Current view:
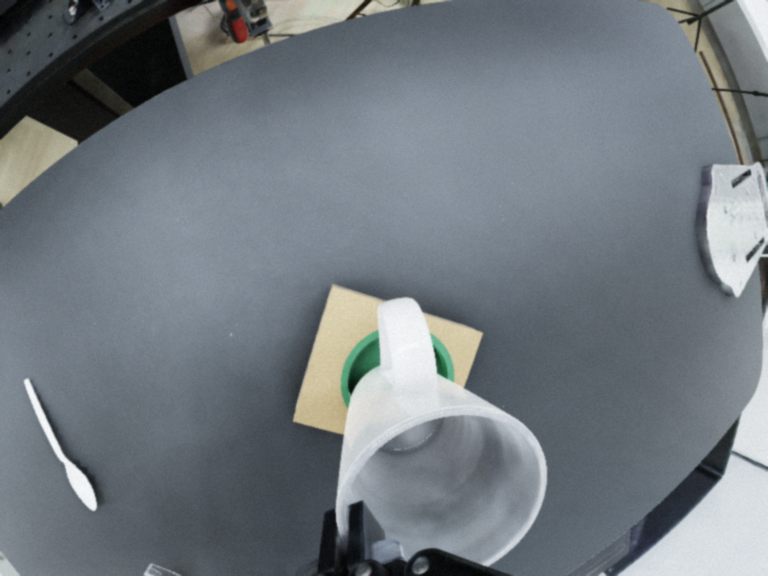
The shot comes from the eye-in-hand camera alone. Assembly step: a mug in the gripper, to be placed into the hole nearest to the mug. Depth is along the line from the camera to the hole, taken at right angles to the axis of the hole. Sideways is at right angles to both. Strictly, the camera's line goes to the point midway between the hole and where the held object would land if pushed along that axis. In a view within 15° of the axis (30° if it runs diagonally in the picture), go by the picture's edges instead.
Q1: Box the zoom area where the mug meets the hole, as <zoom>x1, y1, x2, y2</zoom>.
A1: <zoom>230, 206, 600, 576</zoom>
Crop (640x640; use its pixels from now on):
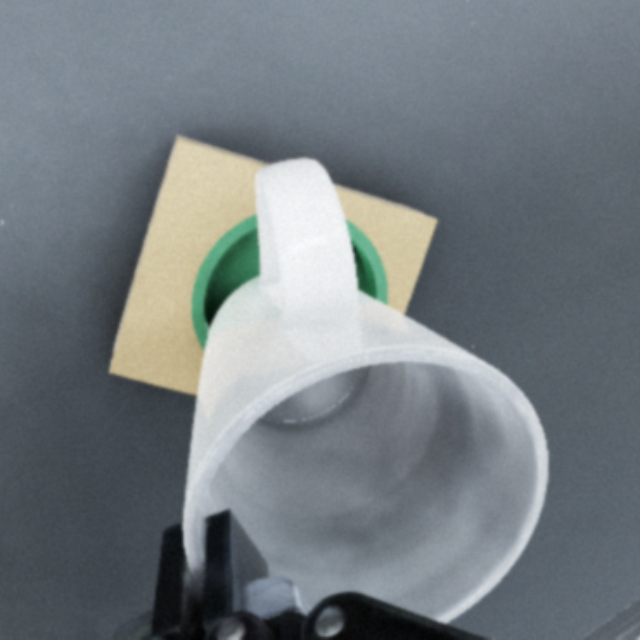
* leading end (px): (291, 350)
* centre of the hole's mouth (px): (292, 304)
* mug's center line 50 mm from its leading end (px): (314, 397)
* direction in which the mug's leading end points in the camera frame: [-0.11, 0.01, 0.99]
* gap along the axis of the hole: 5.6 mm
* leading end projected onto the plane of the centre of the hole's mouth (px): (288, 345)
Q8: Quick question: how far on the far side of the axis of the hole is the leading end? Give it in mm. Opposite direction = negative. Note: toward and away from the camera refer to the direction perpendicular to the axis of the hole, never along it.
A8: 15.1
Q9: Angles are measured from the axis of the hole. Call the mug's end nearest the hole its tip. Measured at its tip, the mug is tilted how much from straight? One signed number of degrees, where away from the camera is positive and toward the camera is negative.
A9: +5°
